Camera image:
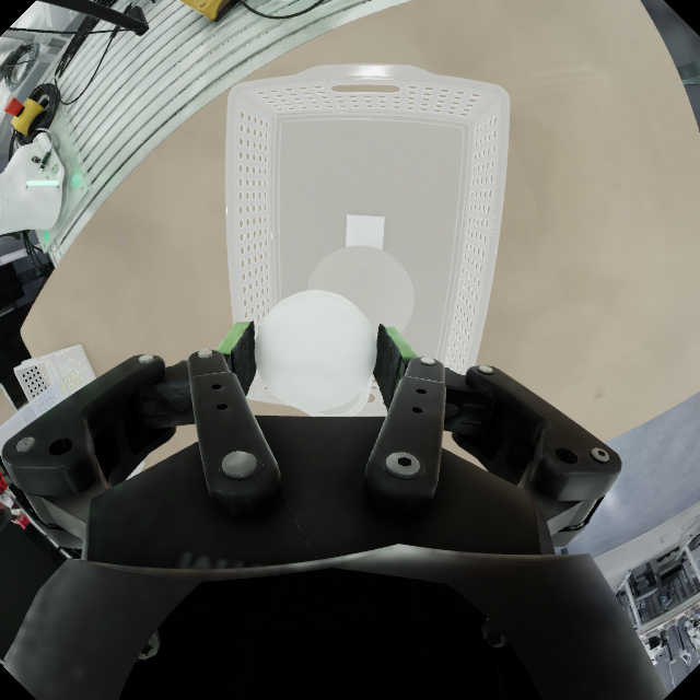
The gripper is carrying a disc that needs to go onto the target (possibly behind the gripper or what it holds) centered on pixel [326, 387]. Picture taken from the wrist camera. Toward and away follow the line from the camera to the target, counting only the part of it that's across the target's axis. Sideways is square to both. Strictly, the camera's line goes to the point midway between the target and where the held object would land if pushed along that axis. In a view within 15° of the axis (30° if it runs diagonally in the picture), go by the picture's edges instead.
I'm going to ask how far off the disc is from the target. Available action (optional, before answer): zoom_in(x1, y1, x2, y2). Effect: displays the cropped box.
zoom_in(110, 170, 470, 530)
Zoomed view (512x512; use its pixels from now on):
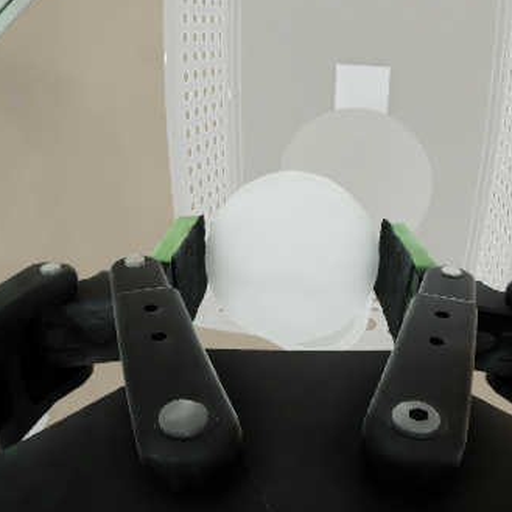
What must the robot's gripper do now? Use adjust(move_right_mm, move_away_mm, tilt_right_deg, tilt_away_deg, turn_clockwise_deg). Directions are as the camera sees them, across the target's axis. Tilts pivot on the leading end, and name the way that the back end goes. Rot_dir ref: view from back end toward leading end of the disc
adjust(12.8, 24.8, -9, 16, 0)
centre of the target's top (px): [307, 309]
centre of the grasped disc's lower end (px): [291, 252]
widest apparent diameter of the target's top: 122 px
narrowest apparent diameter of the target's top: 100 px
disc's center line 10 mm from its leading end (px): [292, 261]
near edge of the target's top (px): [330, 259]
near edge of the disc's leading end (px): [321, 175]
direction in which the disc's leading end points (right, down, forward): [-0.11, -0.26, 0.96]
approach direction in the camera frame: [0.14, -0.44, 0.89]
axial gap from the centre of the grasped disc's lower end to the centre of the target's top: 9.8 mm
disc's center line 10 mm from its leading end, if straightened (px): [284, 266]
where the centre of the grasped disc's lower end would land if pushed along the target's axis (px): [298, 240]
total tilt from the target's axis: 18 degrees
